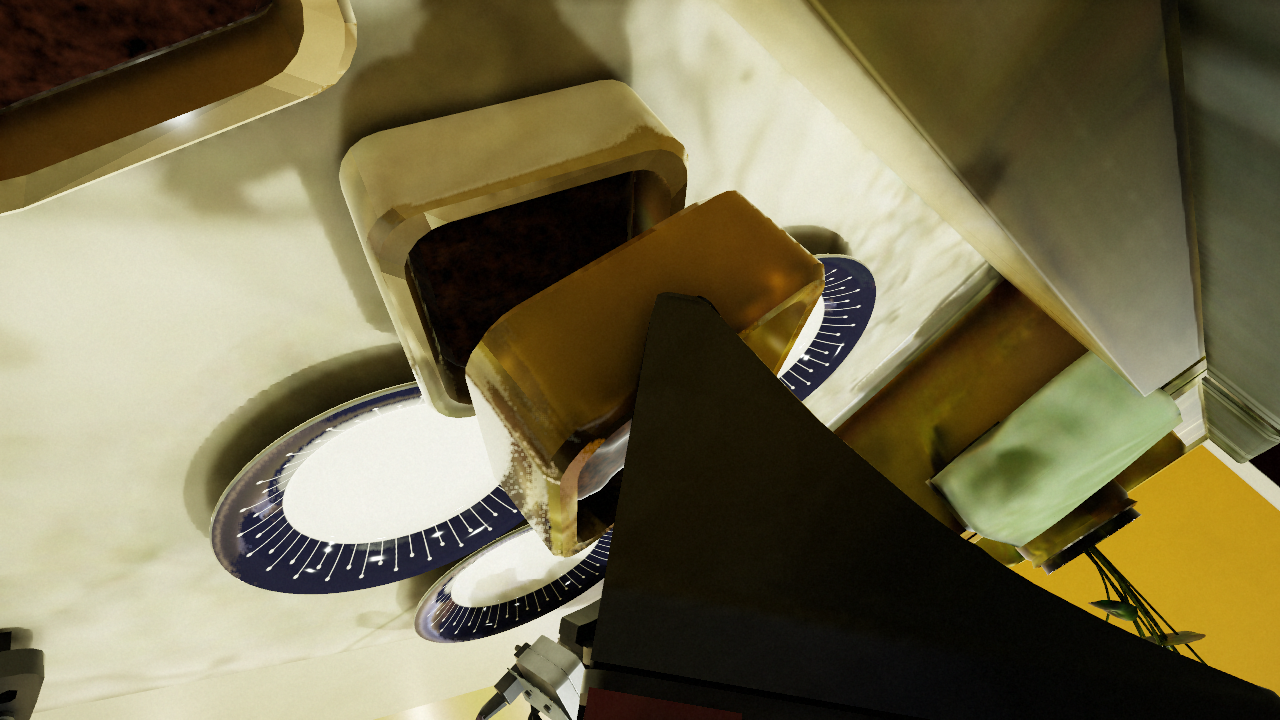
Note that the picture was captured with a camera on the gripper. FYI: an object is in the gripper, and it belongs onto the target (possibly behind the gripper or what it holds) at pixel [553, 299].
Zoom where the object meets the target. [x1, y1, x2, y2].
[300, 60, 870, 630]
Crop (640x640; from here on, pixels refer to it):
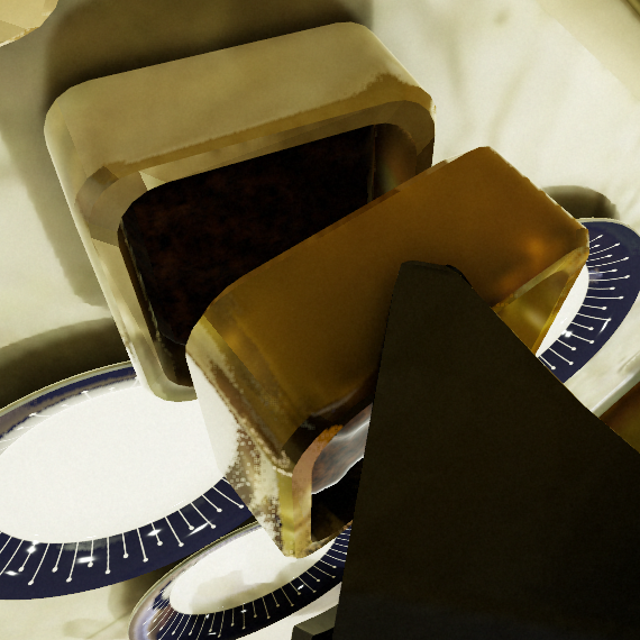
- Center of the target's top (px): [285, 268]
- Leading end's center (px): [340, 315]
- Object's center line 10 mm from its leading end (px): [364, 340]
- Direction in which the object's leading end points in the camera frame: [-0.64, -0.69, 0.34]
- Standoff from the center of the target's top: 16 mm
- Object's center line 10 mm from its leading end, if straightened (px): [356, 342]
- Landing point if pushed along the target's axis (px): [316, 275]

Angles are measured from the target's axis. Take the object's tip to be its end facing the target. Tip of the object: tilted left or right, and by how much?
Left by 11°

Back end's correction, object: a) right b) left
b

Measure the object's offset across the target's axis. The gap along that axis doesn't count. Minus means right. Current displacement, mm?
-7 mm

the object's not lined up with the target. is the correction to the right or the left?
to the left

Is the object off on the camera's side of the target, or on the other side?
the other side

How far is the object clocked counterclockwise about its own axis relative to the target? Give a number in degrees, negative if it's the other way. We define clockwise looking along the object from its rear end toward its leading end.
+1

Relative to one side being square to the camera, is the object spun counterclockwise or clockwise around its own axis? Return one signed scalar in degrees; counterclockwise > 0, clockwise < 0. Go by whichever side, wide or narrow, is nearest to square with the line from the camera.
-23

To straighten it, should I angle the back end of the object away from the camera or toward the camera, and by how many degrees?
Toward the camera, 11 degrees

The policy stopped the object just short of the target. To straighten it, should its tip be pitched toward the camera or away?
Its tip should be pitched away from the camera.
